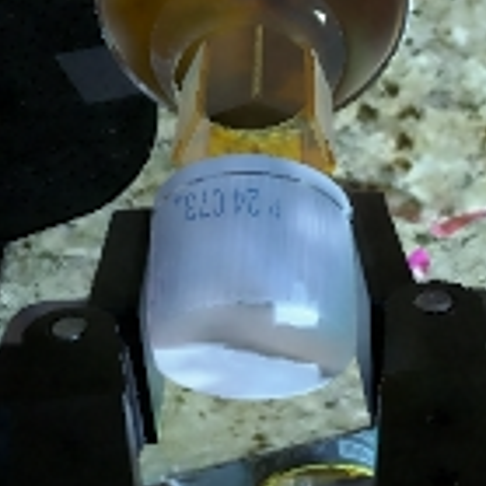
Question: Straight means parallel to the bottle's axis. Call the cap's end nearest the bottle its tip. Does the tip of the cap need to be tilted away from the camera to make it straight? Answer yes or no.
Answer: yes
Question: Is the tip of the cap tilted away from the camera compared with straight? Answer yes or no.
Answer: no
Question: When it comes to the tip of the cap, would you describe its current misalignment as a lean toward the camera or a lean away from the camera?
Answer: Toward
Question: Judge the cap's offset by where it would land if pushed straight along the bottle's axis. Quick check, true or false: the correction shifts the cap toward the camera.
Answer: True
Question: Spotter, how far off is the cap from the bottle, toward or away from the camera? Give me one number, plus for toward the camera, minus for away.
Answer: -4.7 mm
